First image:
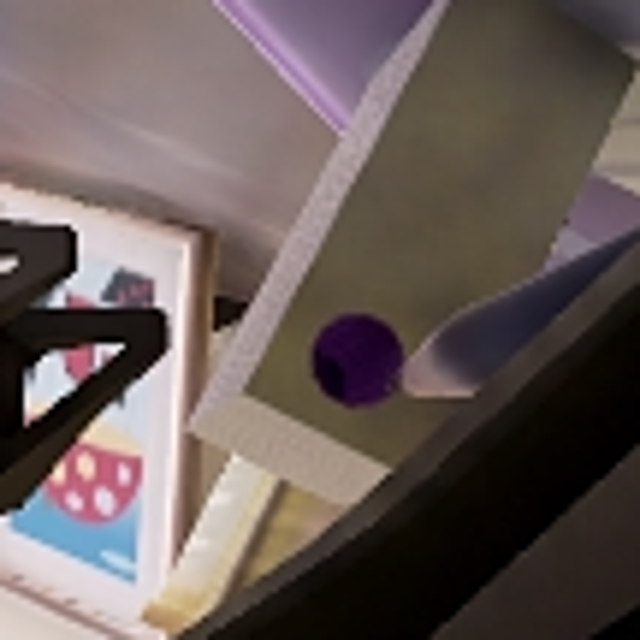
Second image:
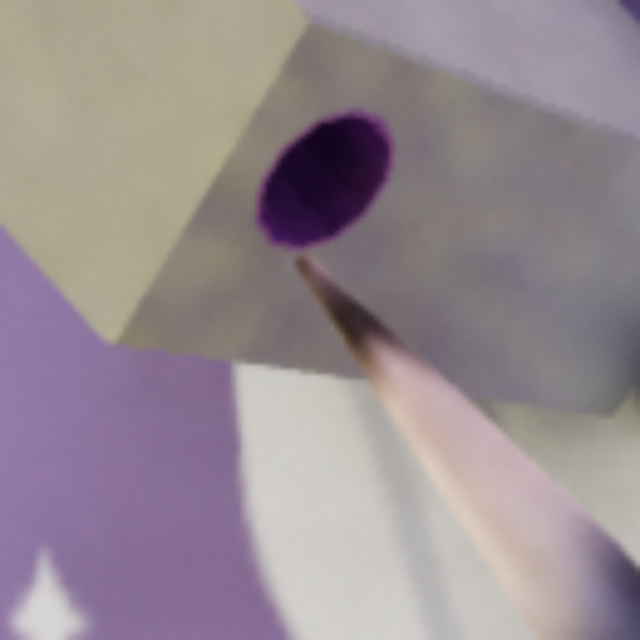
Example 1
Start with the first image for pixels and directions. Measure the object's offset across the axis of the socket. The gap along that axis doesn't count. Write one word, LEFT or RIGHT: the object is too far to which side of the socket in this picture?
RIGHT

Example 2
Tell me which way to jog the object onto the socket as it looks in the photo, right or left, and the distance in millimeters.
Left, 2.8 millimeters

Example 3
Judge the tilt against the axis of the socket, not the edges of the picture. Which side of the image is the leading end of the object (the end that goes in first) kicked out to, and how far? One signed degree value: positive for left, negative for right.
3°

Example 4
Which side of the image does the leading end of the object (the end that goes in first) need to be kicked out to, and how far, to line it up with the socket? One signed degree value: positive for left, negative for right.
-3°

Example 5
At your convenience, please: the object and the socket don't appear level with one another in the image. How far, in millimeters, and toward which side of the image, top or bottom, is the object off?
Toward the bottom, 2.7 mm
